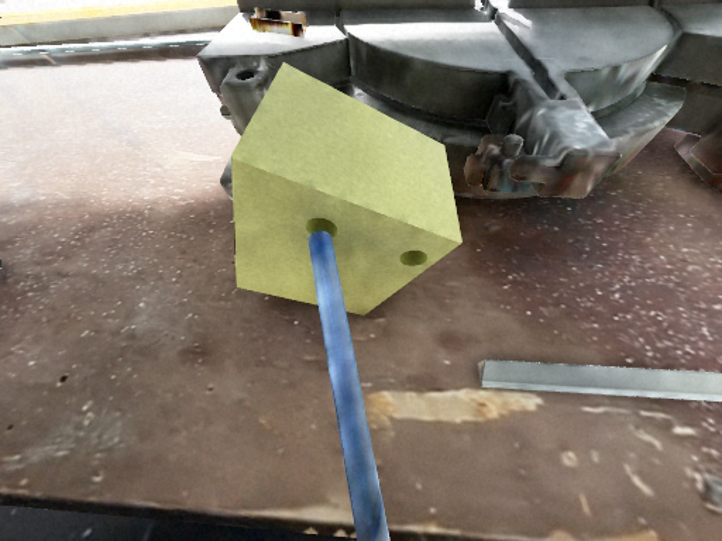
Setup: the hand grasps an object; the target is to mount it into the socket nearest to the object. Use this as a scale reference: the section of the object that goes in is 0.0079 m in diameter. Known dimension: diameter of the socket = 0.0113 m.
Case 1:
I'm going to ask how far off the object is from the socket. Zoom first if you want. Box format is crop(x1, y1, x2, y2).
crop(230, 180, 380, 330)
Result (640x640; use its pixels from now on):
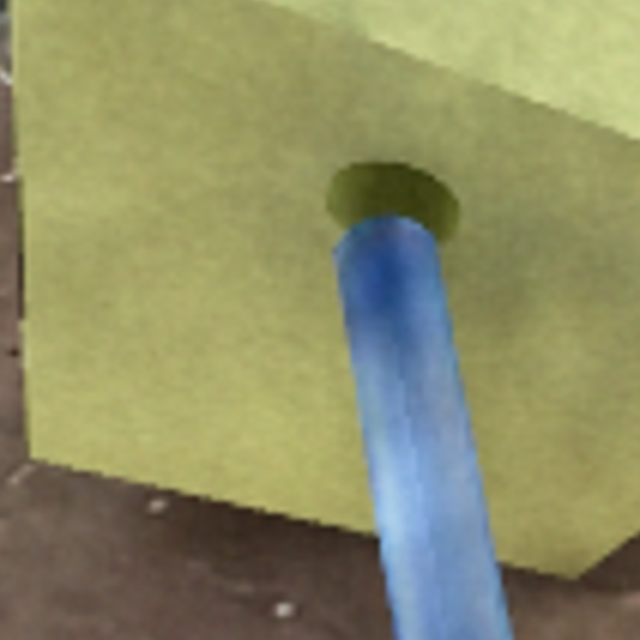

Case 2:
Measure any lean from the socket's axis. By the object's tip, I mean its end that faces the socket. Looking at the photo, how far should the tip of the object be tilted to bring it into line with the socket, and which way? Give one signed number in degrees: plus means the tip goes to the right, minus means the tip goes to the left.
19°

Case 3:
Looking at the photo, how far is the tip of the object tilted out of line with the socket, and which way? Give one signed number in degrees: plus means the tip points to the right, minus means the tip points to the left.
-19°

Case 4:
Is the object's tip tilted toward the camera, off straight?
Yes.

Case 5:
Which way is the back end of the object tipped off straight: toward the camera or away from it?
The back end is tipped away from the camera.

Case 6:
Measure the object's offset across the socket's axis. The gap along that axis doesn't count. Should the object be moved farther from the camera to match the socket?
Yes

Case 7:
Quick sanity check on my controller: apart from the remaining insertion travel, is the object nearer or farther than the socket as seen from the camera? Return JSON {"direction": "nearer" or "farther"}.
{"direction": "nearer"}
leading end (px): (381, 232)
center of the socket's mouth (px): (393, 208)
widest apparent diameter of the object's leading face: 102 px
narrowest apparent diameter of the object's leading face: 44 px
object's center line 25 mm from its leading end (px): (437, 547)
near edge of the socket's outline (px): (402, 162)
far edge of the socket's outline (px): (385, 249)
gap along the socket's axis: 4.7 mm
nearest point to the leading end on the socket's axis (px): (384, 253)
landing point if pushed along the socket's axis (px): (391, 186)
